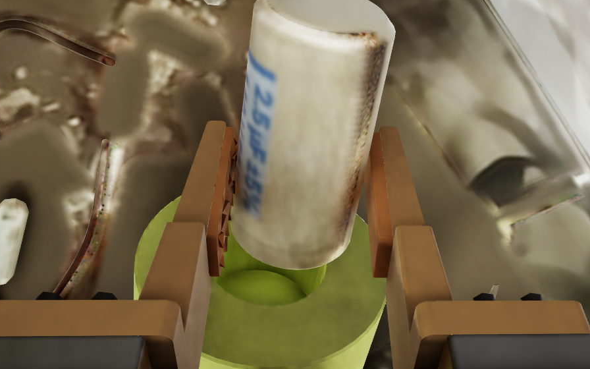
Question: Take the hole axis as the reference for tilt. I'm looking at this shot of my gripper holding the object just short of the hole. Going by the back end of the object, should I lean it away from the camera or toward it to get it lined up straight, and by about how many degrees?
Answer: Toward the camera, 3°

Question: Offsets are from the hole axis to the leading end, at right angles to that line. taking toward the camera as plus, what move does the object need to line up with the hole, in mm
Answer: -5.6 mm

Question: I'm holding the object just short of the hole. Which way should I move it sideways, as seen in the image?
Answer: Left.

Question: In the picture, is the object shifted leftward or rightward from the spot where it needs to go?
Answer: It's shifted rightward.

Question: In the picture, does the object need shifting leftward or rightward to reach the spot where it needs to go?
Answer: It needs shifting leftward.
